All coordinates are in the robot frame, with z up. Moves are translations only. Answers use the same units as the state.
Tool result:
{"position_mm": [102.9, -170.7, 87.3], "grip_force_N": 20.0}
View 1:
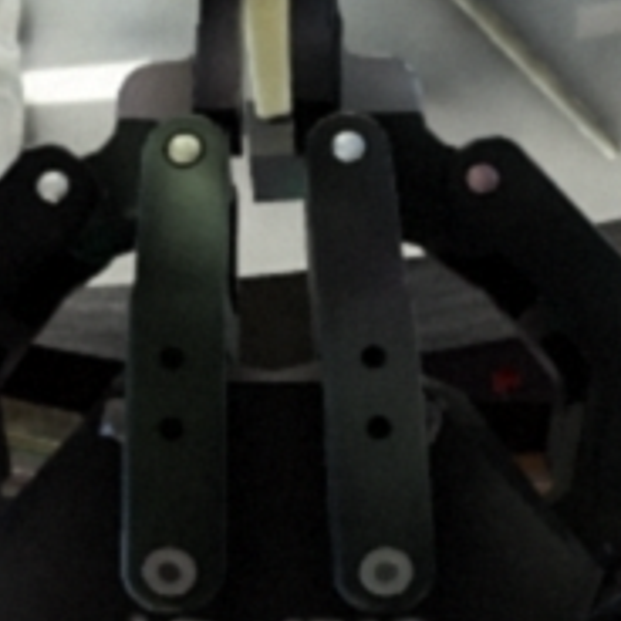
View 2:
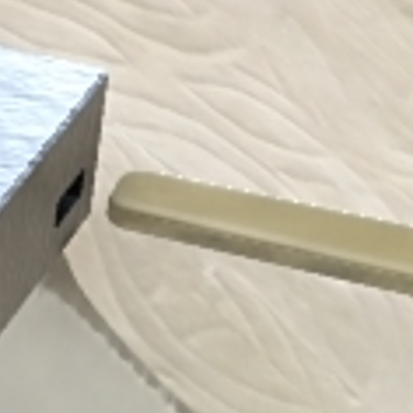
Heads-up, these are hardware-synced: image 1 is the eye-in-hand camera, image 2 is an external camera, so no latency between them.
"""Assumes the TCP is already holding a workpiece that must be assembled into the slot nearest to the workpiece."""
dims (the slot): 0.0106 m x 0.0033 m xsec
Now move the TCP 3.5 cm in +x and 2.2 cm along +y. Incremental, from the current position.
[35.0, 22.0, 0.0]
